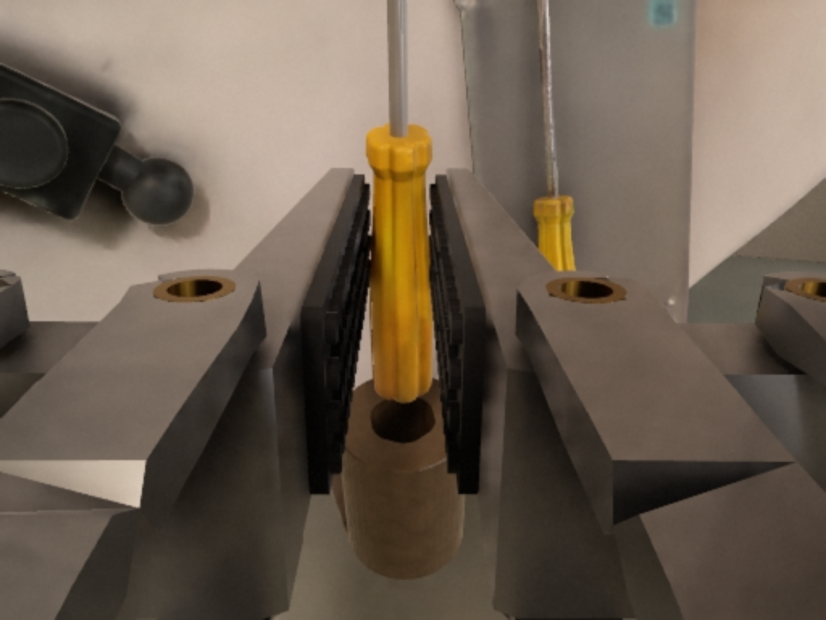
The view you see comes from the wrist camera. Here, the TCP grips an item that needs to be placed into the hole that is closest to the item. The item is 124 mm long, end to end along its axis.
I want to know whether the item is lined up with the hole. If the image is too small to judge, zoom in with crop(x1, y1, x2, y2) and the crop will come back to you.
crop(210, 170, 590, 550)
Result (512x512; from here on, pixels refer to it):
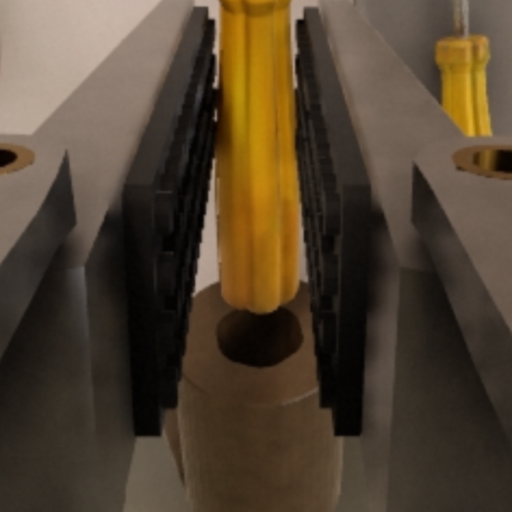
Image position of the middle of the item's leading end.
[258, 292]
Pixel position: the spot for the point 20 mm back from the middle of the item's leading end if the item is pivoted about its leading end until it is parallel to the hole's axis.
[256, 195]
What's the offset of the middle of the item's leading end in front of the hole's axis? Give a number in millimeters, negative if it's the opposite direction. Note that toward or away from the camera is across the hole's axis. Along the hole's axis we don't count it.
3.5
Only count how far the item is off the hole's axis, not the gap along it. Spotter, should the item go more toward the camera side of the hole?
No
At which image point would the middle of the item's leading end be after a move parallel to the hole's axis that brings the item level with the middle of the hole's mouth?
[260, 349]
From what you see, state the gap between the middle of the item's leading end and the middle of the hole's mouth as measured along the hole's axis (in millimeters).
13.4
